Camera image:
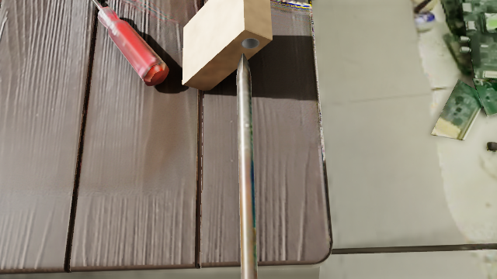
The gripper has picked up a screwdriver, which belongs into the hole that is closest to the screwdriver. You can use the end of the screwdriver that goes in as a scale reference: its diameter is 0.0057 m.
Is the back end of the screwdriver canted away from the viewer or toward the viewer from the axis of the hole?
Away
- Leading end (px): [243, 53]
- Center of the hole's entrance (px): [250, 43]
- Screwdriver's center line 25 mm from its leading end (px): [244, 111]
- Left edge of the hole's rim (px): [241, 43]
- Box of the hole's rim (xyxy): [242, 38, 258, 48]
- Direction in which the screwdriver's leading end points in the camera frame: [-0.03, -0.95, 0.30]
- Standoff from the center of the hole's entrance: 5.9 mm
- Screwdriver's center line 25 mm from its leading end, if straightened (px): [244, 109]
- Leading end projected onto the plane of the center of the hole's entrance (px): [242, 41]
